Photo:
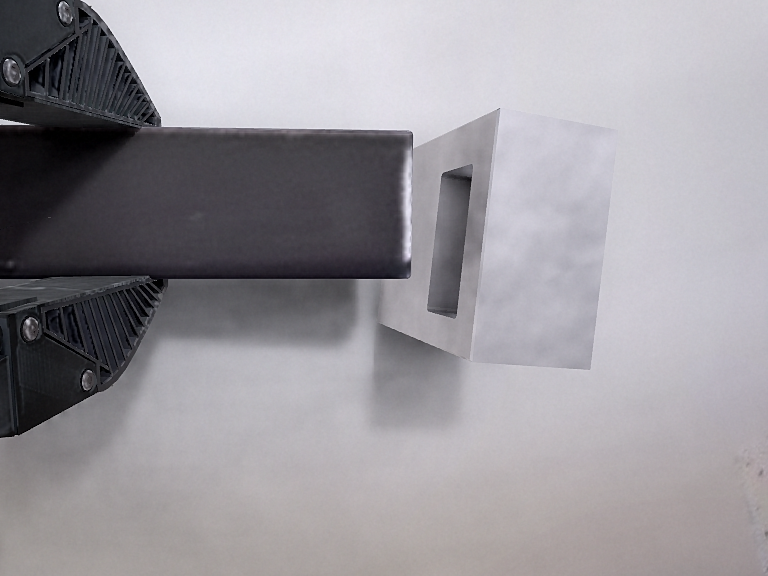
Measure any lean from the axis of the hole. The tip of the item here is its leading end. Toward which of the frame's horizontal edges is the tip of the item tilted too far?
Toward the top edge
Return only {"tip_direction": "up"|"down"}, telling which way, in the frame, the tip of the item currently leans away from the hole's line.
{"tip_direction": "up"}
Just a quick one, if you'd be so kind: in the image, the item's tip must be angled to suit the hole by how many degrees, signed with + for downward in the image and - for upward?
+7°
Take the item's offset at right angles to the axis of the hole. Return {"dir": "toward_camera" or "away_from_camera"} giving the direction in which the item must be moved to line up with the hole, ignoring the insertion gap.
{"dir": "toward_camera"}
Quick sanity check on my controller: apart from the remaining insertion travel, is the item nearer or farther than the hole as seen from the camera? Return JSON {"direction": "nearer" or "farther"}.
{"direction": "farther"}
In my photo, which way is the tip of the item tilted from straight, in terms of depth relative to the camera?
Toward the camera
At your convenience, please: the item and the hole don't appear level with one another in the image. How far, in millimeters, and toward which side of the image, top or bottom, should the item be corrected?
Toward the bottom, 9.2 mm
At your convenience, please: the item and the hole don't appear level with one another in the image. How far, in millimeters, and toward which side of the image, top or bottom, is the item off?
Toward the top, 9.2 mm
